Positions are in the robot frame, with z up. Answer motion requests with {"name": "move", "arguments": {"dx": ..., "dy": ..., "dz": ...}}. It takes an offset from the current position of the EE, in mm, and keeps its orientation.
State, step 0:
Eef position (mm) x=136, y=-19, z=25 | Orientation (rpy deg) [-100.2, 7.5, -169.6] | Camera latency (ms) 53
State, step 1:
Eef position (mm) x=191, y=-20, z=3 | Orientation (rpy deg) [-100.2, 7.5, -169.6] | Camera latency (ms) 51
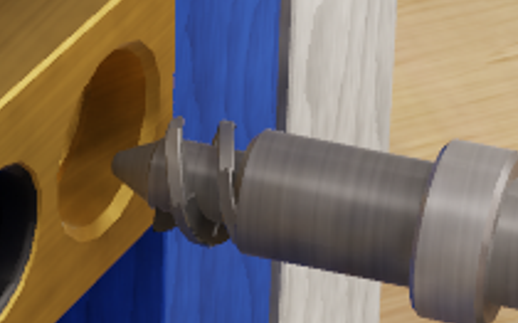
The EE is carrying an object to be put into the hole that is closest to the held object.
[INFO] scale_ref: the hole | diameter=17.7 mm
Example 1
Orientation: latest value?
[-100.2, 7.5, -169.6]

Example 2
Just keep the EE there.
{"name": "move", "arguments": {"dx": 0, "dy": 0, "dz": 0}}
